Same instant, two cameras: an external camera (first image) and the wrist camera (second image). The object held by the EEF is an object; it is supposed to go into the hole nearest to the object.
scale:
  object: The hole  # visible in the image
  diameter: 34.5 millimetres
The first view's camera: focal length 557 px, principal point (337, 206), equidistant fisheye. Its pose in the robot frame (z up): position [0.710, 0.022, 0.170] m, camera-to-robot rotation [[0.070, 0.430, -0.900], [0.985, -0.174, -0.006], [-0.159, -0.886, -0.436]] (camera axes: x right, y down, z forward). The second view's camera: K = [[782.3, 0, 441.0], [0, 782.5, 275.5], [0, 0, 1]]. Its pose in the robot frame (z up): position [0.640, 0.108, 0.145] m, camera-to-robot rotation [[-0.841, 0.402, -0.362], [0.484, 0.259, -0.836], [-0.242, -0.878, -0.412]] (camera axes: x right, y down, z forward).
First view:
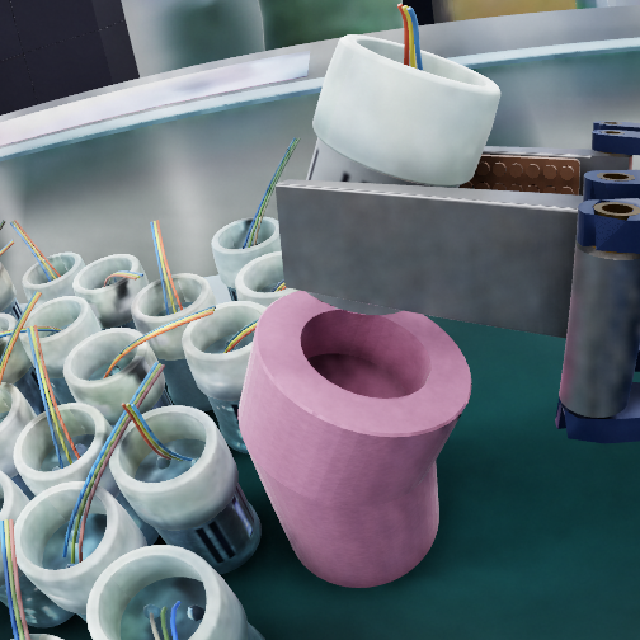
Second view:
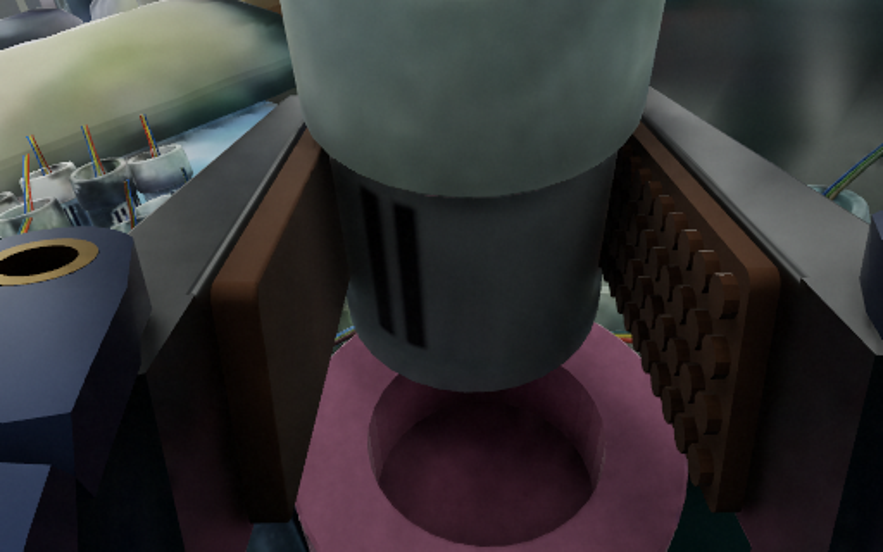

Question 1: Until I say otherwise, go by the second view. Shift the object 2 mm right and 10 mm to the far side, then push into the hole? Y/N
No. That move goes the wrong way. Shift the object 2 mm right and 10 mm to the near side. Then guide it straight in.

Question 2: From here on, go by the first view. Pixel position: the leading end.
(350, 272)

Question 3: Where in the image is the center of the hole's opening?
(367, 350)

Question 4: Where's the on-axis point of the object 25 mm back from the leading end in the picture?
(382, 178)

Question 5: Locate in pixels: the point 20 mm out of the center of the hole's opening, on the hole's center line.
(390, 286)

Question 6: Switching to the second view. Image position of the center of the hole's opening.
(485, 433)

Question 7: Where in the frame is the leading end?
(472, 291)

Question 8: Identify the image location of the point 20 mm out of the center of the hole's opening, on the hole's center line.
(487, 345)

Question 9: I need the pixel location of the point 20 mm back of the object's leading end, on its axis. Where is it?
(471, 178)

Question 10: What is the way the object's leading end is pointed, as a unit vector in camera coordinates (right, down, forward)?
[0.03, 0.68, 0.73]

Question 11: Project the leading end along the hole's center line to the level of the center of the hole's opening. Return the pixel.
(472, 379)

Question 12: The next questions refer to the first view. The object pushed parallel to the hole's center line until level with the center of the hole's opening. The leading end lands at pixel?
(330, 335)

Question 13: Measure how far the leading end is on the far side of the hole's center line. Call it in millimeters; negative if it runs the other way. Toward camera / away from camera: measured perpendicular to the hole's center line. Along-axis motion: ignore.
1

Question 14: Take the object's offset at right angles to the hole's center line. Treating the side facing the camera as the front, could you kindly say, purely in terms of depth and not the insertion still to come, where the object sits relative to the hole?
Behind it
